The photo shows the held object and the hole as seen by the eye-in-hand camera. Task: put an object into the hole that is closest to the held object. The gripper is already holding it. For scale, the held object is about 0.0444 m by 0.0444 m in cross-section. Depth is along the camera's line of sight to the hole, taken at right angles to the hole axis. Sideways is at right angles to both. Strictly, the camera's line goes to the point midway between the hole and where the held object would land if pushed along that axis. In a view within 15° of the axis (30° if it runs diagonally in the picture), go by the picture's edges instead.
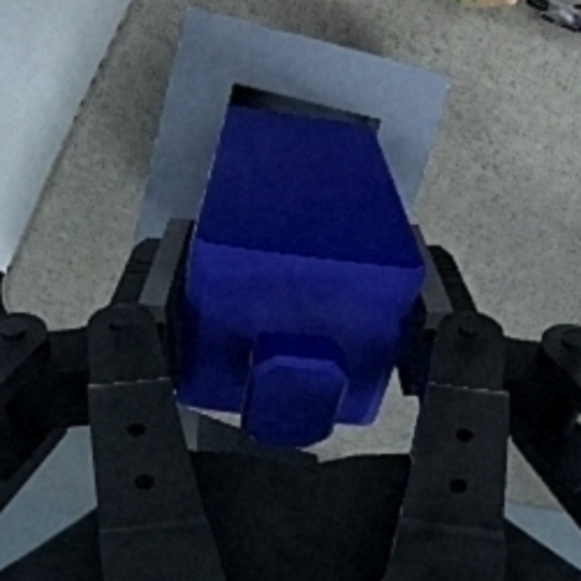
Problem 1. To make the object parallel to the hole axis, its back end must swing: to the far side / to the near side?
Near side
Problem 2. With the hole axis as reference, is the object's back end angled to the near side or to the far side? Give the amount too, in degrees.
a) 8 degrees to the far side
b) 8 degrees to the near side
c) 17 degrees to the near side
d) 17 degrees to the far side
a
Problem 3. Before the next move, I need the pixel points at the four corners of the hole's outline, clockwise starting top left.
[232, 81], [382, 118], [340, 259], [196, 228]
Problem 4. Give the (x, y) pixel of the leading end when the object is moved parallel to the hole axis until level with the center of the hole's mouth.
[287, 174]
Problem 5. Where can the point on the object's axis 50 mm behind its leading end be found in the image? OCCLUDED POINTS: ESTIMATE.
[291, 271]
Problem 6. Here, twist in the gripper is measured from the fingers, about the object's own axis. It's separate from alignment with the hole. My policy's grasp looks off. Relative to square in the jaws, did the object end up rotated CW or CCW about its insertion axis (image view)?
CW
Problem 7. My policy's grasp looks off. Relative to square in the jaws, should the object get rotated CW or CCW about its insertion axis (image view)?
CCW
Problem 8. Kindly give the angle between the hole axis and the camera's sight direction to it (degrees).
15 degrees
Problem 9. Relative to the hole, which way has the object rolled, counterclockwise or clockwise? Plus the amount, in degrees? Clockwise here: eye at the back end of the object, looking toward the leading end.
Counterclockwise, 6 degrees
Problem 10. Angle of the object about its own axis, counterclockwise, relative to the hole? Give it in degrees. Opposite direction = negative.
+6
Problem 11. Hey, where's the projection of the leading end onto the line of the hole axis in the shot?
[291, 181]
